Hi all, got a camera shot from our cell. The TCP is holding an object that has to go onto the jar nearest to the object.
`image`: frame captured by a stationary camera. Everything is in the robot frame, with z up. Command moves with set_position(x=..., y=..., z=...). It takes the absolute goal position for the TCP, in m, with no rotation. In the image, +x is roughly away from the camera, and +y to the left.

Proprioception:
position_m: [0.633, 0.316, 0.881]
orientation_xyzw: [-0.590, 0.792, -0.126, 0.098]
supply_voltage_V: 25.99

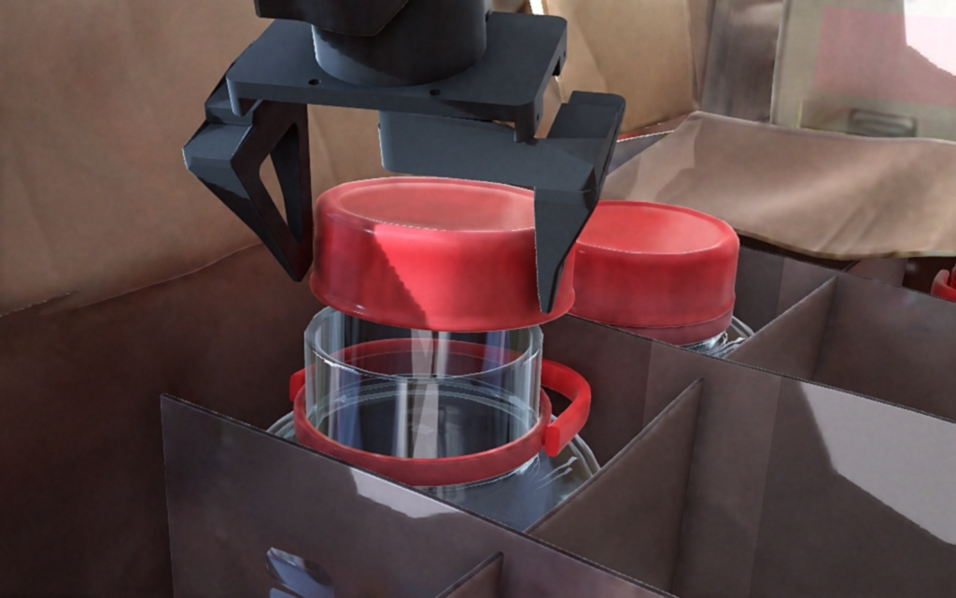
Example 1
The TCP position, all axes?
[0.633, 0.316, 0.881]
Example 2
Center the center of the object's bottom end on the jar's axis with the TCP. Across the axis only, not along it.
set_position(x=0.625, y=0.323, z=0.881)
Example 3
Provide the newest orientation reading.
[-0.590, 0.792, -0.126, 0.098]
